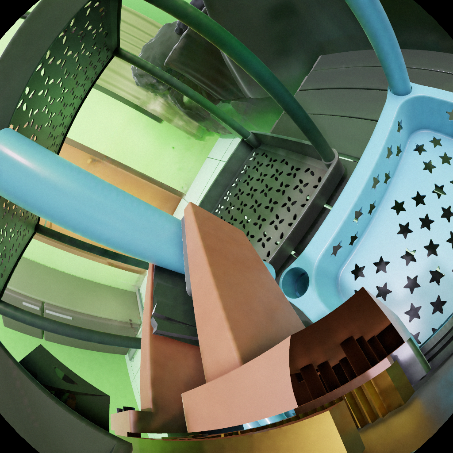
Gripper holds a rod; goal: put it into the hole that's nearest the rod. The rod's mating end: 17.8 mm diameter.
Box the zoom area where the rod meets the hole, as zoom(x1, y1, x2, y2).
zoom(100, 160, 310, 370)
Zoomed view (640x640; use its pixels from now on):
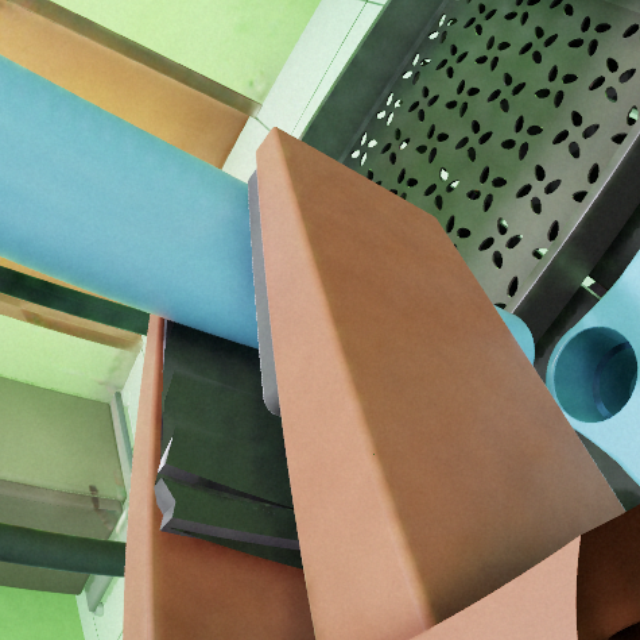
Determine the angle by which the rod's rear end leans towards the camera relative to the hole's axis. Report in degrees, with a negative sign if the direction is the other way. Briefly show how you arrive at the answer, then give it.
If it were straight, the rod would be seen about 38° from end-on
It's seen about 42° from end-on
Its rear end leans 42 - 38 = 4° further from the camera, so its leading end points nearer to the camera
Final answer: -4
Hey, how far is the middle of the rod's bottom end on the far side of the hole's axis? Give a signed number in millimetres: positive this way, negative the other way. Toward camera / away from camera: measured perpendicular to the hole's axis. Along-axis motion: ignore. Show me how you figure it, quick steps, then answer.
Leading end at (497, 362), hole at (593, 374)
Gap along the axis ≈ 24.2 mm
Pushed straight in, it lands at (567, 379)
Its miss has a component of 23.3 px further from the camera
Scale that way ≈ 4.18 px/mm
Offset = 23.3 / 4.18 = 5.6 mm
Final answer: +5.6
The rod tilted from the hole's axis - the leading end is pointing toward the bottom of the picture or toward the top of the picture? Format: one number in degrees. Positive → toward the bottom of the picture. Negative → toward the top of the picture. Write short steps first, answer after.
Leading end at (497, 362)
50 mm back along its center line: (246, 266)
If it were straight, that would be at (248, 292)
The difference has a component of 24.1 px toward the top of the picture
At about 7.94 px/mm, that's 24.1 / 7.94 = 3.0 mm
Its rear end leans asin(3.0 / 50) = 3° that way, so its leading end points toward the bottom of the picture
Final answer: +3
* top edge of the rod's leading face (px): (512, 314)
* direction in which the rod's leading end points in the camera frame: [0.75, 0.39, 0.54]
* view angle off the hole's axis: 30°
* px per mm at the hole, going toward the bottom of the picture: 5.0
